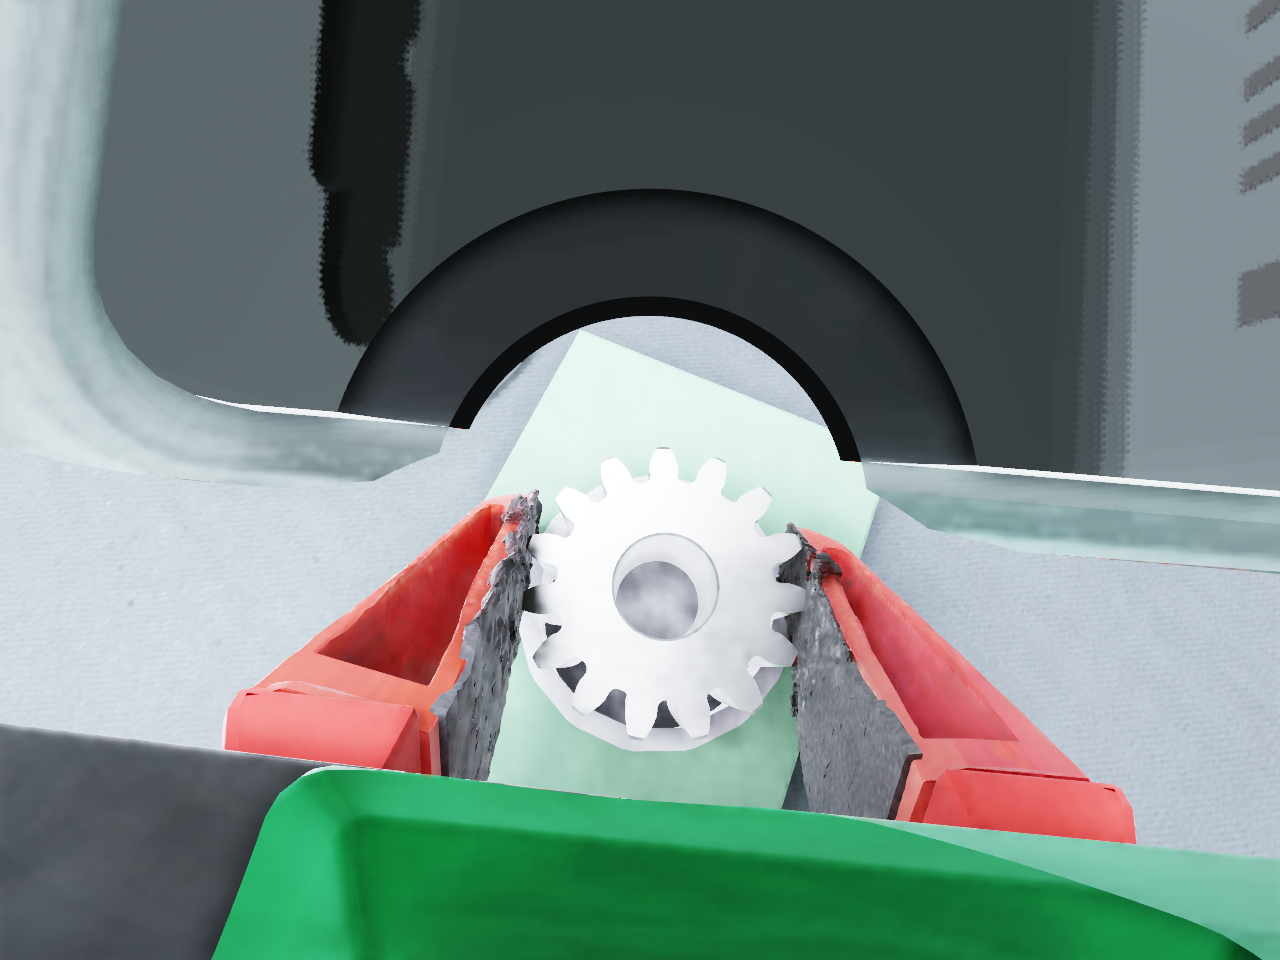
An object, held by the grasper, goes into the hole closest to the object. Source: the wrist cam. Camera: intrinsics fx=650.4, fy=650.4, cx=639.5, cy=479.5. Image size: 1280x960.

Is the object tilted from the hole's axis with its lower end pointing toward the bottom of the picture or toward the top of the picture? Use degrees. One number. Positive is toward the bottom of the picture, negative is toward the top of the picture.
-5
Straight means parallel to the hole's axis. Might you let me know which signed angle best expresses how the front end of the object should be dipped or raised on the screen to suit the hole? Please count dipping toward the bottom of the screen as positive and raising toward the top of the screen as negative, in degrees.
+5°
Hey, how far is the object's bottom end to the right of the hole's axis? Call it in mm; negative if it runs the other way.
0.0
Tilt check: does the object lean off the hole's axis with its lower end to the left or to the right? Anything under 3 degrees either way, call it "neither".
neither
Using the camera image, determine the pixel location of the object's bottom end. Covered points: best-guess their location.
(657, 602)
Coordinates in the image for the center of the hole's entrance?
(656, 603)
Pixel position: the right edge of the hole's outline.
(773, 604)
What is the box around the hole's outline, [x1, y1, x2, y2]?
[538, 493, 773, 728]
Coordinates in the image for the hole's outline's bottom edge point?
(657, 729)
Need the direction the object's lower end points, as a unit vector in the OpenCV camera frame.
[-0.02, 0.28, 0.96]
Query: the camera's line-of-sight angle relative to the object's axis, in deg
6 degrees
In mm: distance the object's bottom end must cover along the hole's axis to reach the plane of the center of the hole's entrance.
Can't tell exactly when looking along the axis: about 0 to 12 mm. A look from the side would settle it.
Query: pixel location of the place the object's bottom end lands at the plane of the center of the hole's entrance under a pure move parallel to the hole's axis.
(656, 604)
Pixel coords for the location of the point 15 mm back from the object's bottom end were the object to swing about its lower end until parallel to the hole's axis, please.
(663, 584)
